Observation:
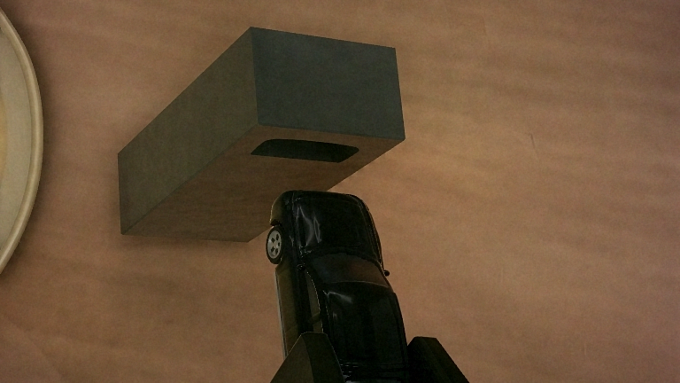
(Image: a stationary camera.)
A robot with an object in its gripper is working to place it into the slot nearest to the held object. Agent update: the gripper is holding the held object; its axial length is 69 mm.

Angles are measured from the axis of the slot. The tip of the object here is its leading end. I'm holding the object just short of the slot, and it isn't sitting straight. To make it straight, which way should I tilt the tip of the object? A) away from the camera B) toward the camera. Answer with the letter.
B

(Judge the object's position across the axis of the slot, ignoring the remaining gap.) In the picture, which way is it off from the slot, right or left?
right

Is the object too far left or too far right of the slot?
right

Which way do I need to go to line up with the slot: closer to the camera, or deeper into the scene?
Deeper into the scene.

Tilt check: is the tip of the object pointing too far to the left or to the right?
left
